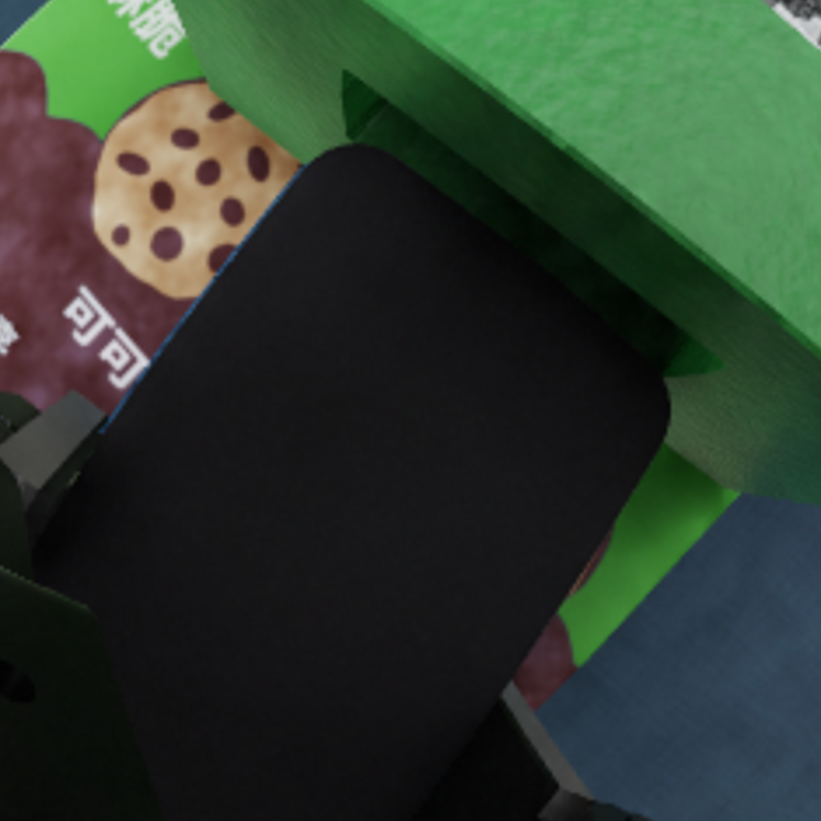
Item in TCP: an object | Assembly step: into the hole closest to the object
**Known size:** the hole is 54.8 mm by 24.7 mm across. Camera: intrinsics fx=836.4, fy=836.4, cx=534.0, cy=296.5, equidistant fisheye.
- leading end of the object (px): [504, 262]
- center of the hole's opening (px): [517, 239]
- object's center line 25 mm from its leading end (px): [388, 429]
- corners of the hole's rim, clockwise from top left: [338, 63], [733, 369], [659, 380], [344, 136]
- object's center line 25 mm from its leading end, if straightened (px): [381, 424]
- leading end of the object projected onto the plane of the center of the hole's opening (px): [516, 247]
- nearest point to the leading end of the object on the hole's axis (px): [506, 254]

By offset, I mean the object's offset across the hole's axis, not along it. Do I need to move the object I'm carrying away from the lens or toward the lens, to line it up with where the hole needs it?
I need to move it toward the lens.

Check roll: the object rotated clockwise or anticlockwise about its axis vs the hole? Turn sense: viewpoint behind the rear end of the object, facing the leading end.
clockwise

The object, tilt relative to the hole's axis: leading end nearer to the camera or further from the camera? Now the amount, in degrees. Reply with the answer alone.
1° further

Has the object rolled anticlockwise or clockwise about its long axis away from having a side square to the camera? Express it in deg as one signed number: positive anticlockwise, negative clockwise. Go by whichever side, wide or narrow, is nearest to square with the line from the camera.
-15
